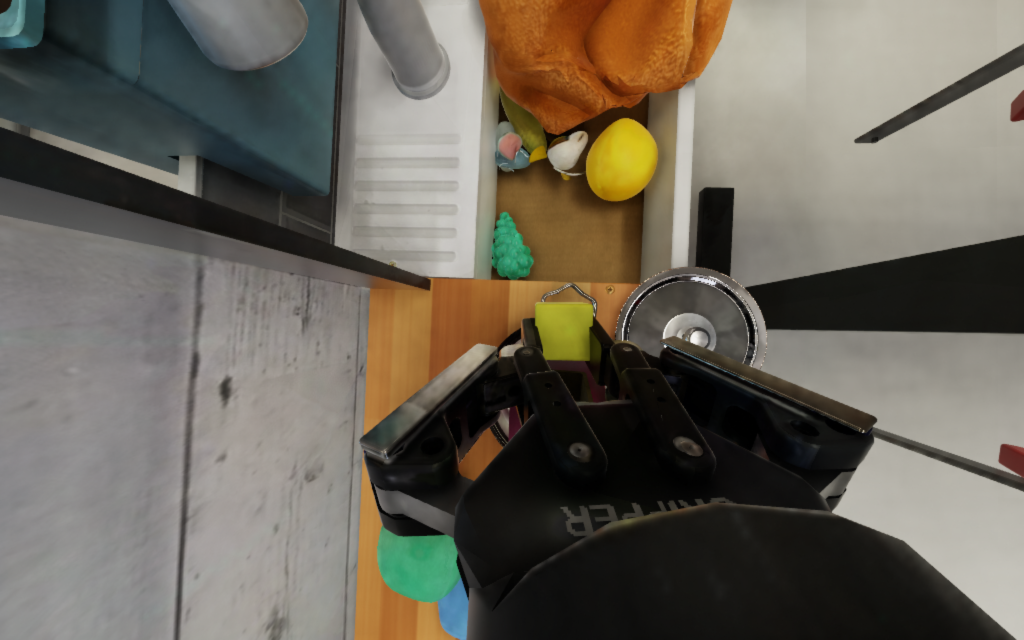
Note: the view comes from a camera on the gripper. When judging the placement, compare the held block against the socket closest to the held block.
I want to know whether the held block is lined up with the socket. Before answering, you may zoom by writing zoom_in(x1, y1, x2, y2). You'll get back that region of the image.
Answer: zoom_in(440, 270, 620, 450)
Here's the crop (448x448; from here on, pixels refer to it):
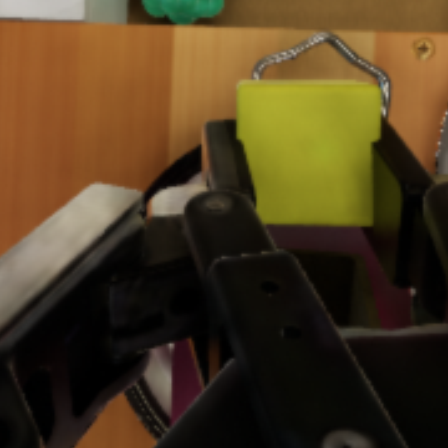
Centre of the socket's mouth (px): [288, 284]
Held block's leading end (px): [300, 212]
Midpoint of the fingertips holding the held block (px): [292, 151]
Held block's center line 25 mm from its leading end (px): [303, 100]
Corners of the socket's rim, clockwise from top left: [221, 247], [354, 257], [371, 329], [211, 315]
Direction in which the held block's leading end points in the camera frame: [0.00, 1.00, 0.09]
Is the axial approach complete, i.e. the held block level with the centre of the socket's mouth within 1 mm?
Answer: No
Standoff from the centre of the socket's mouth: 14.2 mm
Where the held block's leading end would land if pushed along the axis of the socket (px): [296, 269]
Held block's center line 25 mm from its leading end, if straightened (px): [309, 104]
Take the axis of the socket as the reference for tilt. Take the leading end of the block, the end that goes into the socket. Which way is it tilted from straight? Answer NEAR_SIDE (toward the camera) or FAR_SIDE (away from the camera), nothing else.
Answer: NEAR_SIDE
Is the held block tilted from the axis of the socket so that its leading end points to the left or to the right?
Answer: Right
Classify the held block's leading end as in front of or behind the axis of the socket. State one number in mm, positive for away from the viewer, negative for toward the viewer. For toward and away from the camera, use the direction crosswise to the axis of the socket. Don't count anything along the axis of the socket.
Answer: +7.6
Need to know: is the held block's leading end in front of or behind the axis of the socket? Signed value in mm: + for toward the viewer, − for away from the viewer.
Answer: -7.6
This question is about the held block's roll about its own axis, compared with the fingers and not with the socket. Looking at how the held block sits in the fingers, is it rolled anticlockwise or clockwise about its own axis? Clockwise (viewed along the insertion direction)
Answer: Clockwise
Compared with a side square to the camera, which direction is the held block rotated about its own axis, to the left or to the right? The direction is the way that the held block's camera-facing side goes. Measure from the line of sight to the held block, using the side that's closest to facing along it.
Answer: Right
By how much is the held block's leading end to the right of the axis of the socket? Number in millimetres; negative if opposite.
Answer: +1.5
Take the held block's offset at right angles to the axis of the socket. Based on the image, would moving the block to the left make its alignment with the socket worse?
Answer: No
